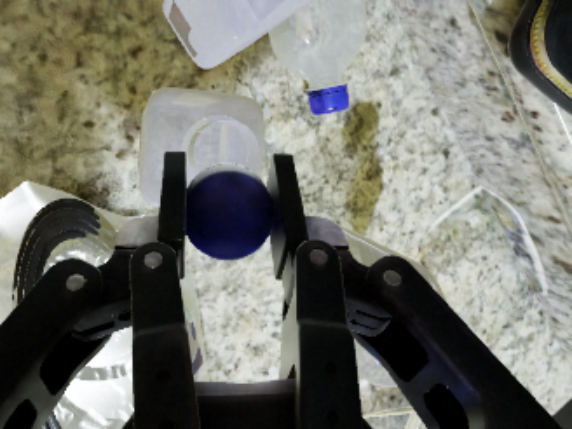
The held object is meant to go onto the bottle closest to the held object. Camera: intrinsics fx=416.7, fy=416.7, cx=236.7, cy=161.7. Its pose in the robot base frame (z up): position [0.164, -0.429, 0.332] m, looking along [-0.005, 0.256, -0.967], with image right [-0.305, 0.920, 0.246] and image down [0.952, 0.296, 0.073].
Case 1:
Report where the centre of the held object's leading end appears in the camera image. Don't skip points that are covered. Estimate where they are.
(226, 204)
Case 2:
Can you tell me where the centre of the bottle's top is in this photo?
(227, 153)
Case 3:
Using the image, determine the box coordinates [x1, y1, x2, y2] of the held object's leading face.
[183, 162, 267, 244]
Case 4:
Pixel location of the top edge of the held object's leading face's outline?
(226, 162)
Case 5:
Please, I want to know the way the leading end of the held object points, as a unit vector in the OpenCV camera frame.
[-0.08, -0.17, 0.98]
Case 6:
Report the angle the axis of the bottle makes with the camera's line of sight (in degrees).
13 degrees
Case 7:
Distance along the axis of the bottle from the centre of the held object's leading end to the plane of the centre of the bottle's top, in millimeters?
Can't tell exactly from nearly end-on: probably 6 to 23 mm. A side view would settle it.
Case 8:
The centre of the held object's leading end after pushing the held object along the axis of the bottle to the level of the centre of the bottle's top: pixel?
(221, 200)
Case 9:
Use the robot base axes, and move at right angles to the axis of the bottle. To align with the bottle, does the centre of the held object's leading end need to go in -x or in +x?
-x
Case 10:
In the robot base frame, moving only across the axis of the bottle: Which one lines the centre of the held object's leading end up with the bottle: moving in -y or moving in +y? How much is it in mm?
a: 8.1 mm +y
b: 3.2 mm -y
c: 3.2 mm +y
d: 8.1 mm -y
b
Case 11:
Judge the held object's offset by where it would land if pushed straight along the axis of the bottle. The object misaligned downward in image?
Yes
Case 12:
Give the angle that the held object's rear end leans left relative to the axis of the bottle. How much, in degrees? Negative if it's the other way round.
+10
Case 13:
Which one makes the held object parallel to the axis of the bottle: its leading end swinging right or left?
left
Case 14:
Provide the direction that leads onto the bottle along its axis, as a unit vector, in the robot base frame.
[0.00, 0.00, -1.00]
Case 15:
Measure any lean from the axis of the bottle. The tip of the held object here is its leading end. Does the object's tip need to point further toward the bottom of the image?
Yes
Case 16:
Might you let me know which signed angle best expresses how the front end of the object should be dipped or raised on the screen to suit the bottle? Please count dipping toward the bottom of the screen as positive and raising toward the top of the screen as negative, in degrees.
+5°
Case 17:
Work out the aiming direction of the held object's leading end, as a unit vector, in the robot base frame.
[-0.14, 0.13, -0.98]
